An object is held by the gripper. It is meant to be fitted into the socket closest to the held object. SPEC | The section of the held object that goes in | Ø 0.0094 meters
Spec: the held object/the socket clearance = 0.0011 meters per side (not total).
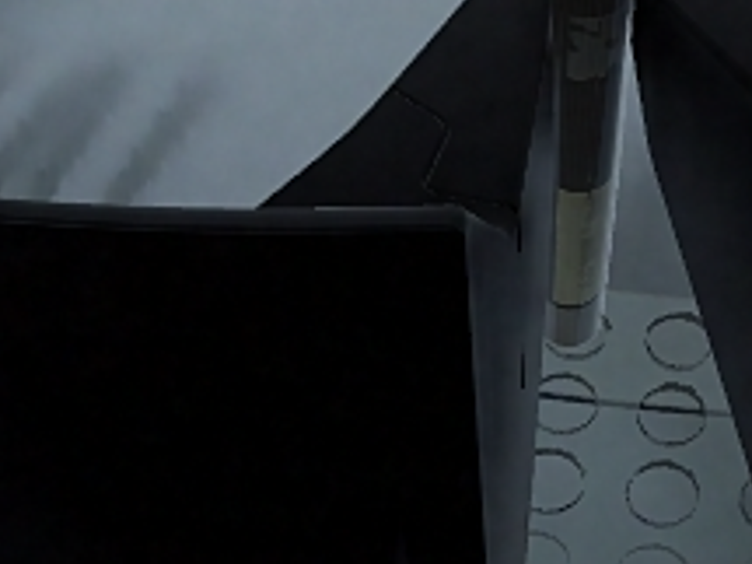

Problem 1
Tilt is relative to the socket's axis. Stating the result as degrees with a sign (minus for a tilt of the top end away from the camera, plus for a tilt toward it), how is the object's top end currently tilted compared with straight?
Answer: +4°
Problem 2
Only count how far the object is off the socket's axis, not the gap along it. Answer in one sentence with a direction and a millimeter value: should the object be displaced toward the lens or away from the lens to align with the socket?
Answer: It should be displaced 4.1 mm away from the lens.
